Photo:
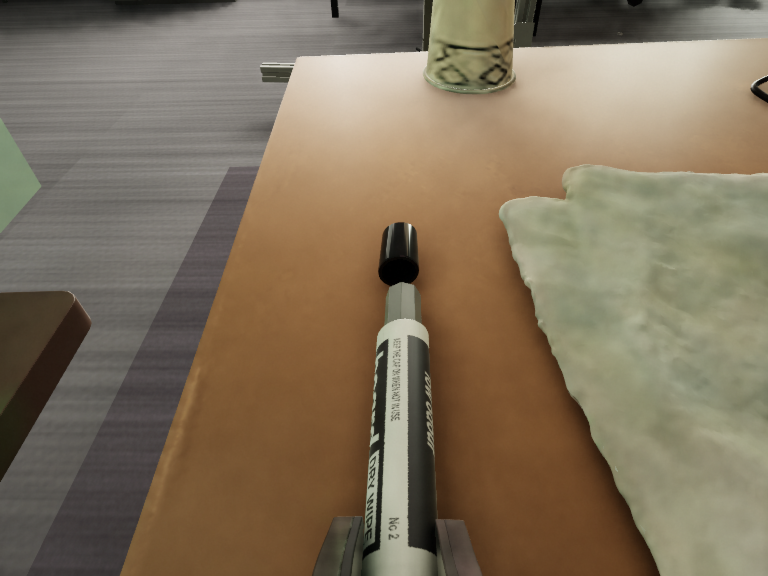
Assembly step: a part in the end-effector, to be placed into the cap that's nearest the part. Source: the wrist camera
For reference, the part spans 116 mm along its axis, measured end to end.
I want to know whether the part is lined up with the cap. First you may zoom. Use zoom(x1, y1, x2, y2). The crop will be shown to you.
zoom(310, 240, 480, 410)
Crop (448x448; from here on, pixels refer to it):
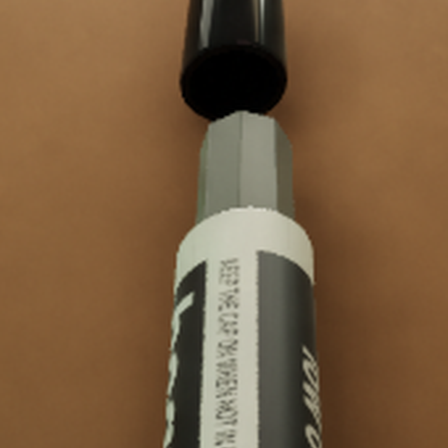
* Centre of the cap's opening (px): [233, 84]
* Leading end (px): [245, 147]
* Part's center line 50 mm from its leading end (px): [243, 403]
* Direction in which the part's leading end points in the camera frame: [0.04, -0.59, 0.81]
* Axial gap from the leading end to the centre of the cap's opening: 14.3 mm
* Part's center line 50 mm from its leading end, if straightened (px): [240, 438]
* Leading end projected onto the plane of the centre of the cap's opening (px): [246, 83]
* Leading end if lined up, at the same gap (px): [231, 148]
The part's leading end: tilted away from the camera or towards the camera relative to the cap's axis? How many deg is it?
Away, 8°
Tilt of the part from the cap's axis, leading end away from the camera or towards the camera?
Away
